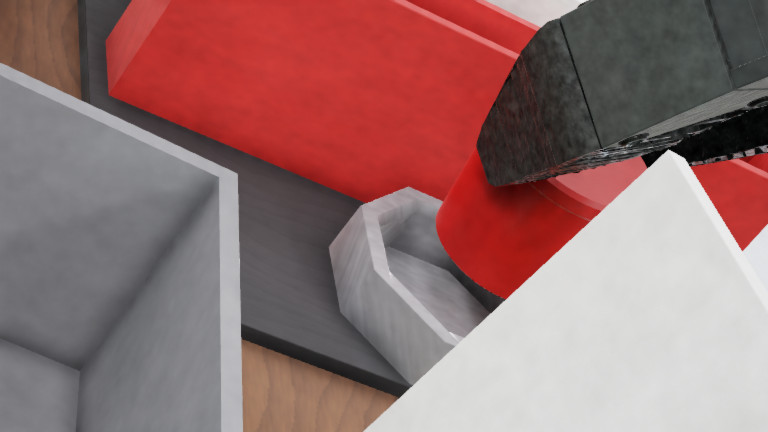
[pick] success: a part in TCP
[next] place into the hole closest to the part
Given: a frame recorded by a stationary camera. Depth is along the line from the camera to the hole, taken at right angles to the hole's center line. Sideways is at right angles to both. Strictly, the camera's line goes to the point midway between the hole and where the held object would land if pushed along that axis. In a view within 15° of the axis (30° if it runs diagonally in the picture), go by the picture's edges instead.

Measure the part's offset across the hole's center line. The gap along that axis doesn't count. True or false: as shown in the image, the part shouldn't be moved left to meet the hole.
False

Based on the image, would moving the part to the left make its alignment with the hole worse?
No

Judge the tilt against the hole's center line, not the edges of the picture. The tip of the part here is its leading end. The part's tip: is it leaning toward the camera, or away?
away

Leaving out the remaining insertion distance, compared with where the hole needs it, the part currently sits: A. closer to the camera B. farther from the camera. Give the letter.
A
